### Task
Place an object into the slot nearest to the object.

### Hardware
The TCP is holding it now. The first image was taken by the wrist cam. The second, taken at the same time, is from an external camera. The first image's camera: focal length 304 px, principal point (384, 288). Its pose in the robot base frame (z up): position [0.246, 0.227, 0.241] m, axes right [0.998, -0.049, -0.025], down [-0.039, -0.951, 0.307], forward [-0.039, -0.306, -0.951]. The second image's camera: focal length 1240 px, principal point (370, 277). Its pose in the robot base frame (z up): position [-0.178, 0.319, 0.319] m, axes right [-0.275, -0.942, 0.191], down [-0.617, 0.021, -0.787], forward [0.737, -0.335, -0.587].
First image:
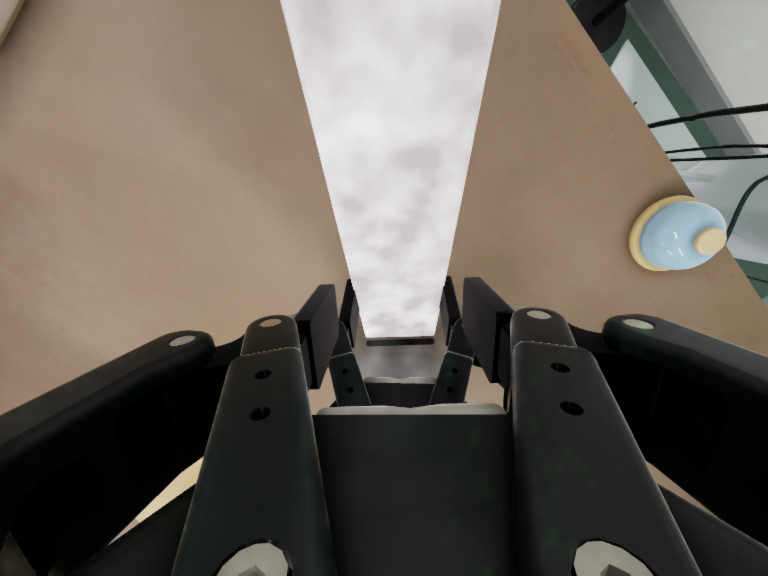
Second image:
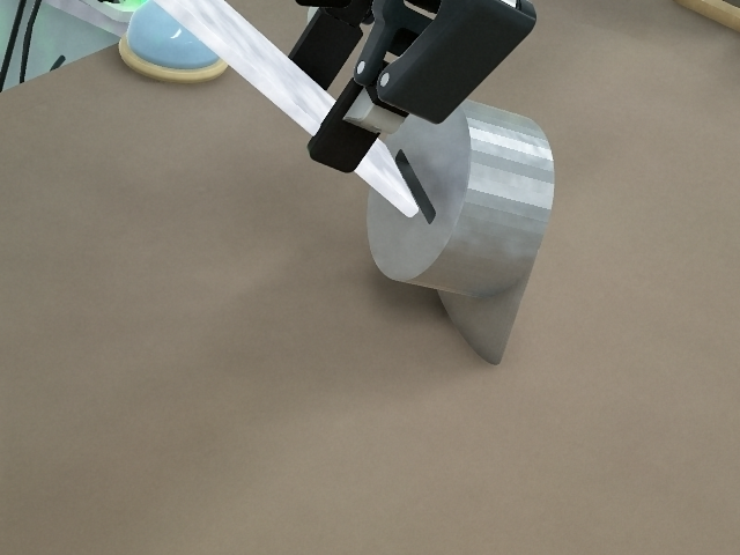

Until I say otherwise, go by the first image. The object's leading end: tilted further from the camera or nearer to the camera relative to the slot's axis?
Further
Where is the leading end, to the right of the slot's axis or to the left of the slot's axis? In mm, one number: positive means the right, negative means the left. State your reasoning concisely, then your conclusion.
Leading end at (399, 333), slot at (400, 342)
Gap along the axis ≈ 8.5 mm
Pushed straight in, it lands at (400, 342)
Its miss has a component of 0.2 px to the left
Scale that way ≈ 1.31 px/mm
Offset = 0.2 / 1.31 = 0.2 mm
Answer: -0.2
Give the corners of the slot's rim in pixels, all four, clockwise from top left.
(366, 340), (434, 338), (435, 344), (365, 346)
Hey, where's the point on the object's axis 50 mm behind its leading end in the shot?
(398, 299)
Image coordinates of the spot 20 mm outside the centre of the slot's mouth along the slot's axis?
(399, 321)
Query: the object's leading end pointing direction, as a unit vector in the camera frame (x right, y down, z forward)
[0.05, 0.55, 0.83]
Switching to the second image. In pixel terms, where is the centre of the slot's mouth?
(414, 185)
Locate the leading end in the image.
(398, 181)
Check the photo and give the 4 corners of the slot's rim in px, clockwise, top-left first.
(400, 147), (436, 213), (429, 226), (394, 159)
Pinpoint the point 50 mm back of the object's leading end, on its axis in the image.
(326, 118)
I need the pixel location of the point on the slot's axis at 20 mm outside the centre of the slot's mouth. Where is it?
(375, 175)
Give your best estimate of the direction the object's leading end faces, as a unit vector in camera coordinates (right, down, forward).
[0.61, 0.48, 0.63]
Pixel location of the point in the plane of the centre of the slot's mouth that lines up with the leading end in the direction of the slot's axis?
(414, 185)
